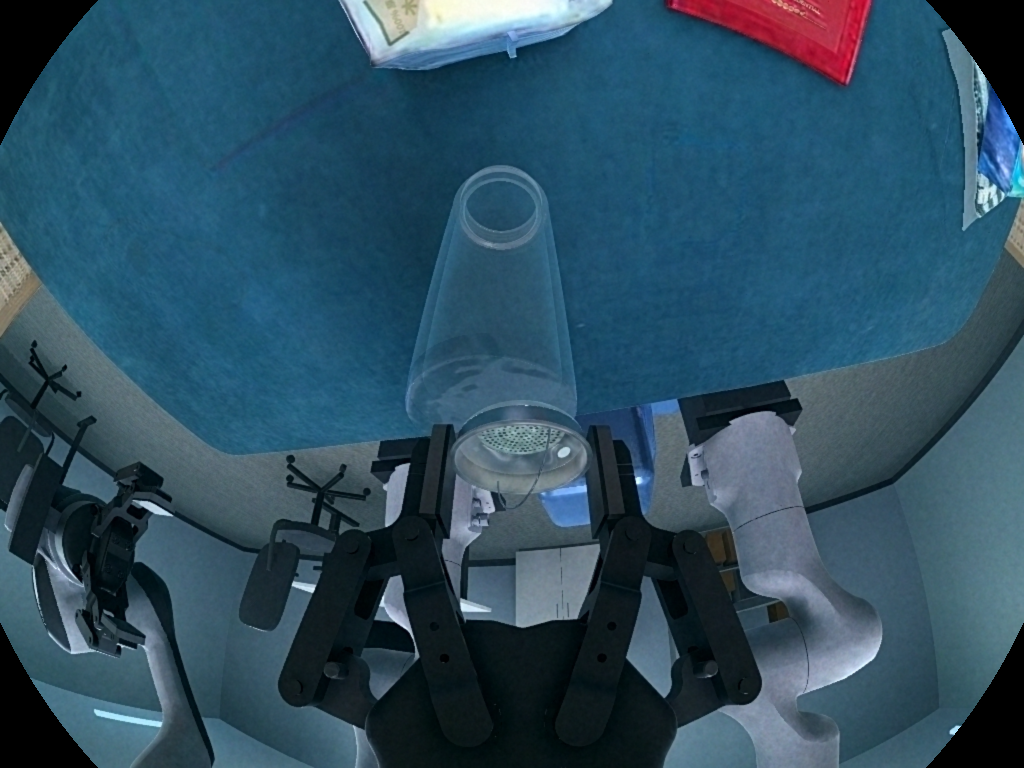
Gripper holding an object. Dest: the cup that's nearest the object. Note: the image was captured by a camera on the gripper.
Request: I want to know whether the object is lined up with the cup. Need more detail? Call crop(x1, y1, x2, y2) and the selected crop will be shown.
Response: crop(260, 120, 690, 550)
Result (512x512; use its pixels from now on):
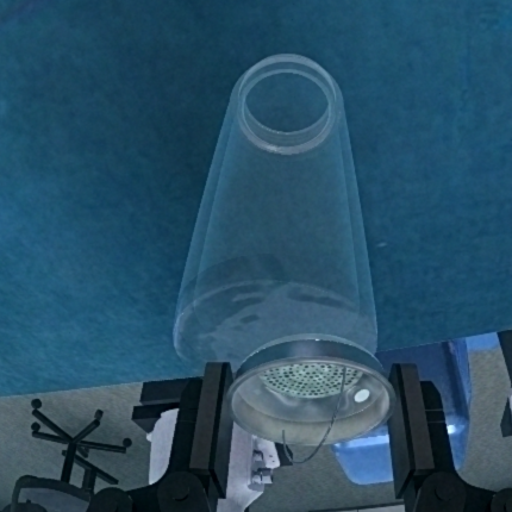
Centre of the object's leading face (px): (310, 368)
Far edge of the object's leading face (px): (308, 400)
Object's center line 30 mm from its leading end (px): (311, 454)
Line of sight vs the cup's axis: 56°
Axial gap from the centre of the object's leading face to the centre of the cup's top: 5 mm
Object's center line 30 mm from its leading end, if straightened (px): (311, 456)
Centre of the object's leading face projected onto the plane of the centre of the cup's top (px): (310, 355)
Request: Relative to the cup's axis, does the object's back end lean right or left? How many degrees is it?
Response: 0°
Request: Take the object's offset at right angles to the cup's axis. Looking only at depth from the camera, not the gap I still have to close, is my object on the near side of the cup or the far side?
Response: It's on the far side.
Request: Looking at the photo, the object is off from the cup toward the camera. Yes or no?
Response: No
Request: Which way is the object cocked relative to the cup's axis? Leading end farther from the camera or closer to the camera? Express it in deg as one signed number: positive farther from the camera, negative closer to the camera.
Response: 3
